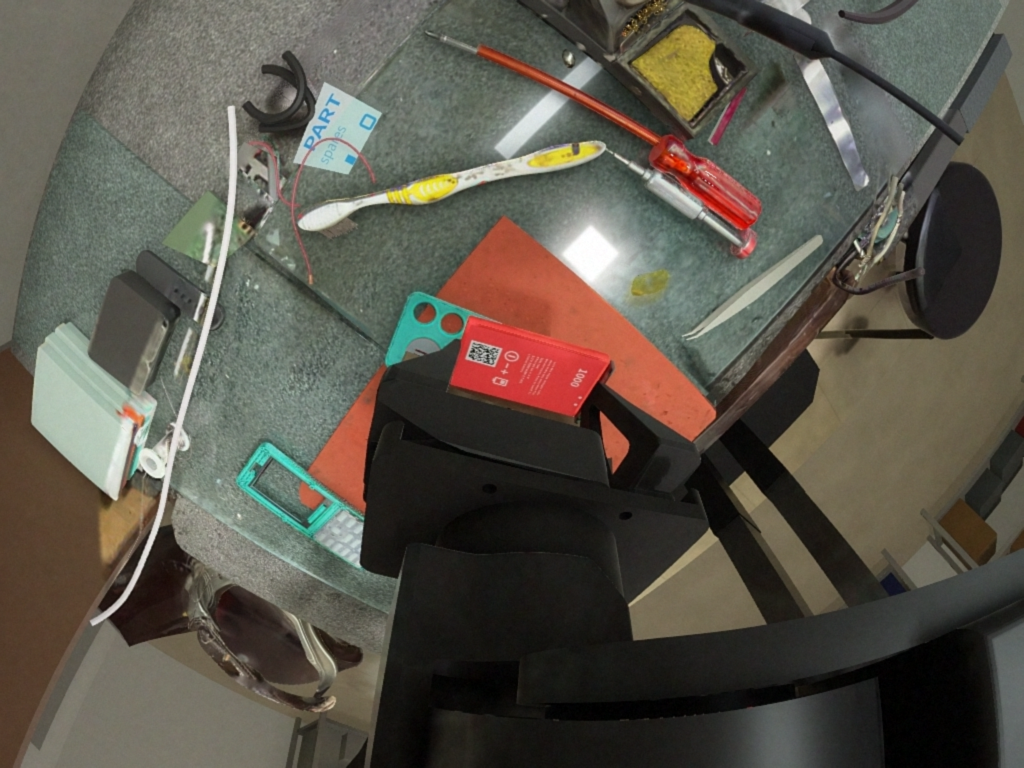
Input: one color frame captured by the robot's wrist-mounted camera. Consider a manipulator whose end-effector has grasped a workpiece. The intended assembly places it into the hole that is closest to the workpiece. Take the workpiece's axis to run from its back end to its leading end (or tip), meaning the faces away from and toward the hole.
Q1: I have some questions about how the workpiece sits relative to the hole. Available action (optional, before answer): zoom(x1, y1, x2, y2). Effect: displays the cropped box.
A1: zoom(370, 240, 620, 490)
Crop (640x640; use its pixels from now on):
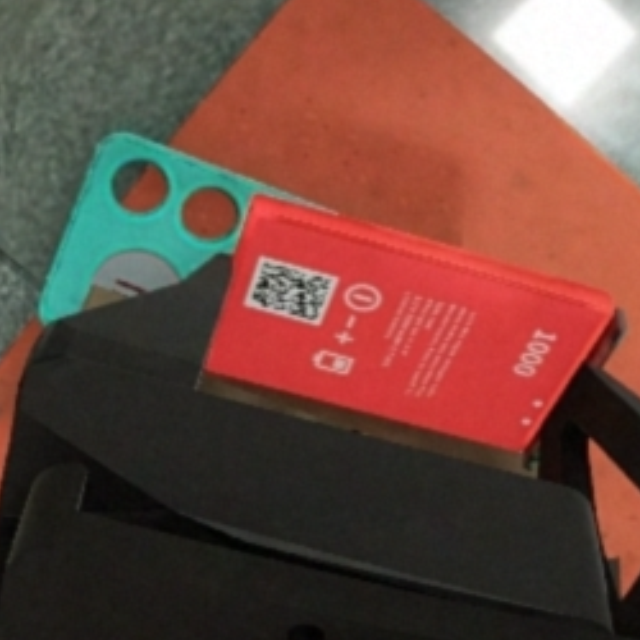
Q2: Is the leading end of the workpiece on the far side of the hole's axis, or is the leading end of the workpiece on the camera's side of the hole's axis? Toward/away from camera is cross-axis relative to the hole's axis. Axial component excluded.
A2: far side
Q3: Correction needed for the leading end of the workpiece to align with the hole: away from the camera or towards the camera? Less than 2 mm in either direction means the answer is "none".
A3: towards
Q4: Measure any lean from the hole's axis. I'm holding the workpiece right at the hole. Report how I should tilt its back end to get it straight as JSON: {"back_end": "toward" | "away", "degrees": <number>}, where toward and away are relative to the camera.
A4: {"back_end": "away", "degrees": 9}
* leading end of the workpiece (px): (370, 409)
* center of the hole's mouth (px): (319, 430)
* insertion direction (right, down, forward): [-0.42, 0.70, 0.58]
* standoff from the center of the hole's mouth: 4.4 mm
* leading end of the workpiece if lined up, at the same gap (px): (328, 414)
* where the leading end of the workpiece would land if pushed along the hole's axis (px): (361, 425)
